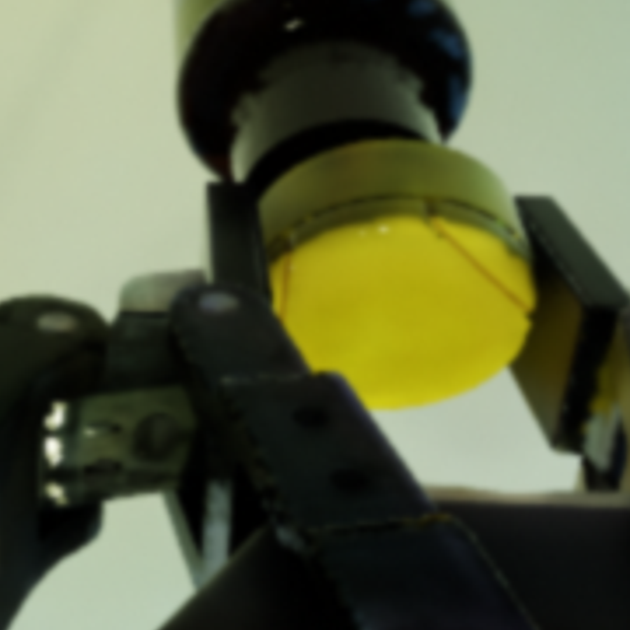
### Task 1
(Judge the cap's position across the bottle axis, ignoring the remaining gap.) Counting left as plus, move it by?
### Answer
4.0 mm

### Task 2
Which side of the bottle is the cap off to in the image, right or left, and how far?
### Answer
Right, 4.0 mm

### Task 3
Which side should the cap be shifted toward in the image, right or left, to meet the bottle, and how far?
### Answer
Left, 4.0 mm

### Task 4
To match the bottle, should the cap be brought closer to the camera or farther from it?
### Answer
Closer

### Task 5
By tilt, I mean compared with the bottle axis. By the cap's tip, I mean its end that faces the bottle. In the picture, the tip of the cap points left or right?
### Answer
right
